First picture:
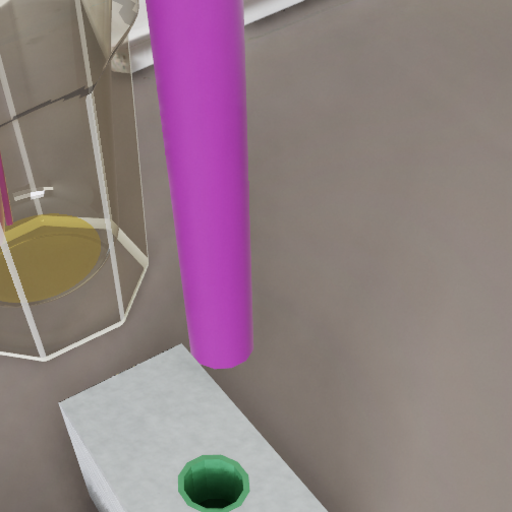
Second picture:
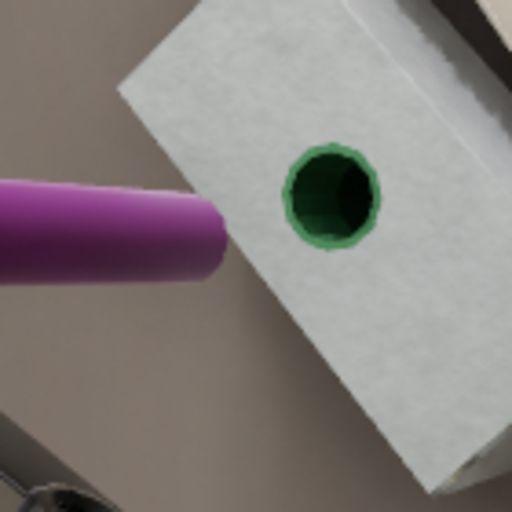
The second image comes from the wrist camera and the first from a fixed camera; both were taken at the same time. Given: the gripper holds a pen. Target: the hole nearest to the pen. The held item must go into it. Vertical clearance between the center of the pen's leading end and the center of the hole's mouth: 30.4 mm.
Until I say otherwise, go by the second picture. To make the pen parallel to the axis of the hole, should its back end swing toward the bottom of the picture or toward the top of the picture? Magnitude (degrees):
1° down
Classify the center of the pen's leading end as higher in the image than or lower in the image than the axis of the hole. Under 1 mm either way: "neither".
Lower
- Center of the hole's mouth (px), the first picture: (213, 483)
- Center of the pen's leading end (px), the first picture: (221, 345)
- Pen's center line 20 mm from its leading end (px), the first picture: (212, 237)
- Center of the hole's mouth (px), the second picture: (331, 196)
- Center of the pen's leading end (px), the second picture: (187, 238)
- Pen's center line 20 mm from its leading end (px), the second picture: (83, 235)
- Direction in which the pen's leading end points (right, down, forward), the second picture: [0.48, 0.13, 0.87]
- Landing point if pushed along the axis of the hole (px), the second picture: (315, 236)
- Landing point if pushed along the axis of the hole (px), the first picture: (228, 463)
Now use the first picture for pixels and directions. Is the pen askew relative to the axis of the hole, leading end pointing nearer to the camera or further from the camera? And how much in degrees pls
1° further
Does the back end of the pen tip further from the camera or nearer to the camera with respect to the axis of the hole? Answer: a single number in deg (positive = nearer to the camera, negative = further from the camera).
1
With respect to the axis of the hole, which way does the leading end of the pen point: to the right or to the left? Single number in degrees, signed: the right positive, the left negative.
1
